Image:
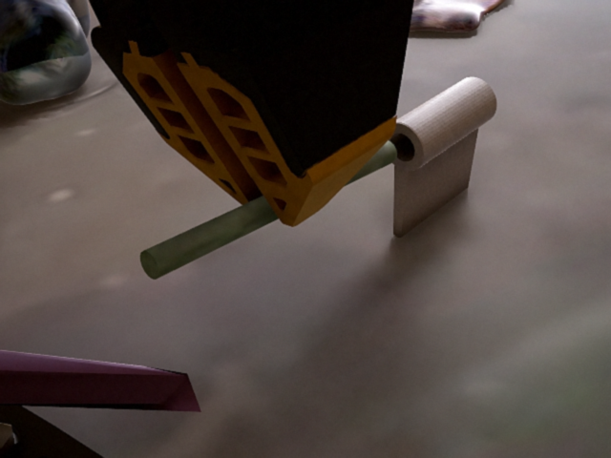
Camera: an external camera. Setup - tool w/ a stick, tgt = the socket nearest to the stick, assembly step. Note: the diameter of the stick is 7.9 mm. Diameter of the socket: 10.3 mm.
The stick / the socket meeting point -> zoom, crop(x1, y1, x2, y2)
crop(350, 90, 450, 190)
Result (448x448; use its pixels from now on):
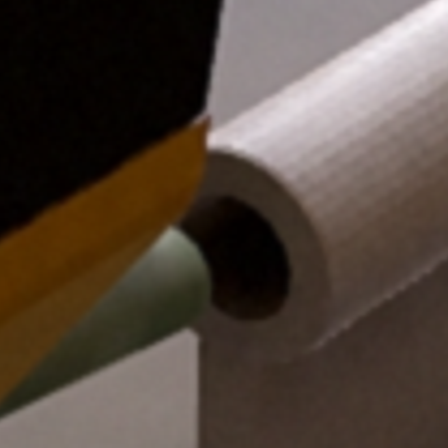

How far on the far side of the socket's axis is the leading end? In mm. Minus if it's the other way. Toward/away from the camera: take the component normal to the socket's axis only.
-1.3

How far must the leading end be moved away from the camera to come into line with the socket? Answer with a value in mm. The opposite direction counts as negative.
1.3

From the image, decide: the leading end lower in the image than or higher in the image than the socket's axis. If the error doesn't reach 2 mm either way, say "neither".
neither

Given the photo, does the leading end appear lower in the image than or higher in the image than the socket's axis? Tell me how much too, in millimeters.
higher, 1.5 mm
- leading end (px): (168, 277)
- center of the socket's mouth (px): (234, 258)
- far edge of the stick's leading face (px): (134, 298)
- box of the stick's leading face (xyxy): [125, 226, 211, 328]
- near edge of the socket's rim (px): (277, 231)
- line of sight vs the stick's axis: 44 degrees
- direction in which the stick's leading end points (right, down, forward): [0.69, -0.36, 0.62]
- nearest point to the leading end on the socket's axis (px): (168, 300)
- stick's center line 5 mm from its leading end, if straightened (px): (125, 304)
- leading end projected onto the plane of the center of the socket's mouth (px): (234, 235)
